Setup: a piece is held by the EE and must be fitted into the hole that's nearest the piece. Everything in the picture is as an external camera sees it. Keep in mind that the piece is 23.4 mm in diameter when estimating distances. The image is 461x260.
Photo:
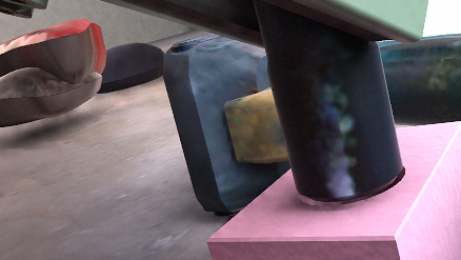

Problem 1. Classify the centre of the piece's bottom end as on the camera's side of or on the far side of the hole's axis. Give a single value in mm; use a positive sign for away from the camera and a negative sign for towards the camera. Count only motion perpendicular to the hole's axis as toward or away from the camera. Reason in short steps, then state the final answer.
Leading end at (350, 181), hole at (351, 180)
Gap along the axis ≈ 1.2 mm
Pushed straight in, it lands at (351, 186)
Its miss has a component of 5.7 px towards the camera
Scale that way ≈ 1.64 px/mm
Offset = 5.7 / 1.64 = 3.5 mm
Answer: -3.5
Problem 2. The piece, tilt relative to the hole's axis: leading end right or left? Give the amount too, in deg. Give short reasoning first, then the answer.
Leading end at (350, 181)
30 mm back along its center line: (319, 45)
If it were straight, that would be at (316, 46)
The difference has a component of 3.6 px right
At about 4.88 px/mm, that's 3.6 / 4.88 = 0.7 mm
Its upper end leans asin(0.7 / 30) = 1° that way, so its leading end points left
Answer: Left, 1°
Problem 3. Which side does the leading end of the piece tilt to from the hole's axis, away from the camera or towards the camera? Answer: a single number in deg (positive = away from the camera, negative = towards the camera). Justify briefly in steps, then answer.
Leading end at (350, 181)
30 mm back along its center line: (319, 45)
If it were straight, that would be at (316, 46)
The difference has a component of 0.1 px away from the camera
At about 0.49 px/mm, that's 0.1 / 0.49 = 0.2 mm
Its upper end leans asin(0.2 / 30) = 0° that way
Answer: 0
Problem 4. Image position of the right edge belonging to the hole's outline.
(404, 167)
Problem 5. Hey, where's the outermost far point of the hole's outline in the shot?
(347, 163)
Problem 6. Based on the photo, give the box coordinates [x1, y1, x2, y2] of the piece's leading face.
[297, 161, 404, 205]
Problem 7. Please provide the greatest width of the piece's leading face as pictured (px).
109 px
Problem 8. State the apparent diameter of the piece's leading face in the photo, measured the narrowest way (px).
38 px
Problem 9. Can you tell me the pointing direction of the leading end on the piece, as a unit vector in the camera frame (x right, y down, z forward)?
[0.22, 0.96, 0.19]
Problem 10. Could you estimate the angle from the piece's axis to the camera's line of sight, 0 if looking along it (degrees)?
70°
